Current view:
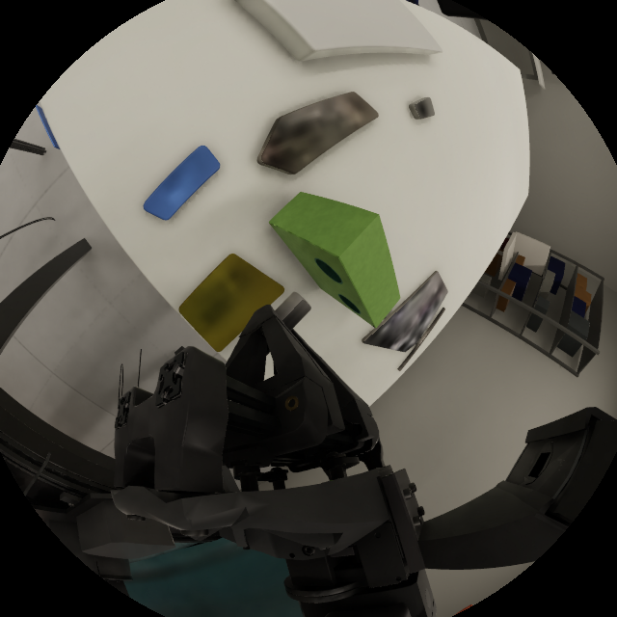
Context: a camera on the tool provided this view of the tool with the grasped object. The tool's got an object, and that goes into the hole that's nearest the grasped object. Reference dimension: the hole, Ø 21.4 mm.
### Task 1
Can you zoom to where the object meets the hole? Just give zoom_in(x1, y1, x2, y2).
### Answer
zoom_in(260, 230, 360, 330)
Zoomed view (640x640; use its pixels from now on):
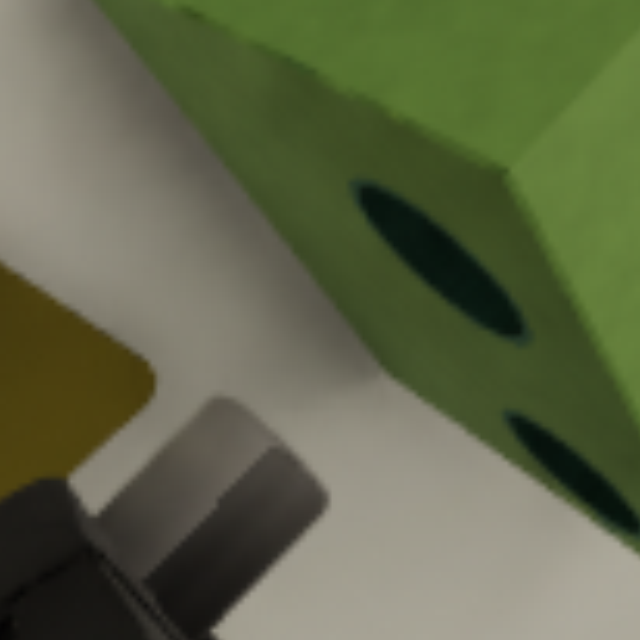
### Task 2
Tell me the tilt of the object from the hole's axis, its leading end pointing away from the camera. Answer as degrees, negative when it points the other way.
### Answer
-1
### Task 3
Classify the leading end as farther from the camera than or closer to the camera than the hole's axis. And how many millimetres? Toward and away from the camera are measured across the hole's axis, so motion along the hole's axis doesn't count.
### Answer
Unclear from this view: probably between 2 mm closer and 10 mm farther. I'd look again from closer, or from another side.
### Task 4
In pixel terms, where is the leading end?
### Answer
[279, 442]
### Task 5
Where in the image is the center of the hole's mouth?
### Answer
[439, 262]
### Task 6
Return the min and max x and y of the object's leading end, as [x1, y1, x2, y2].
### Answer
[221, 385, 337, 498]
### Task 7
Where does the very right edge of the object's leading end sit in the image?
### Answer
[337, 498]
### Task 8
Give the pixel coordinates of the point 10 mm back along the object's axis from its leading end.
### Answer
[208, 515]
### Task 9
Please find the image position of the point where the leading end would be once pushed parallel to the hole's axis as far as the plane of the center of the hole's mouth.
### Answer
[438, 267]
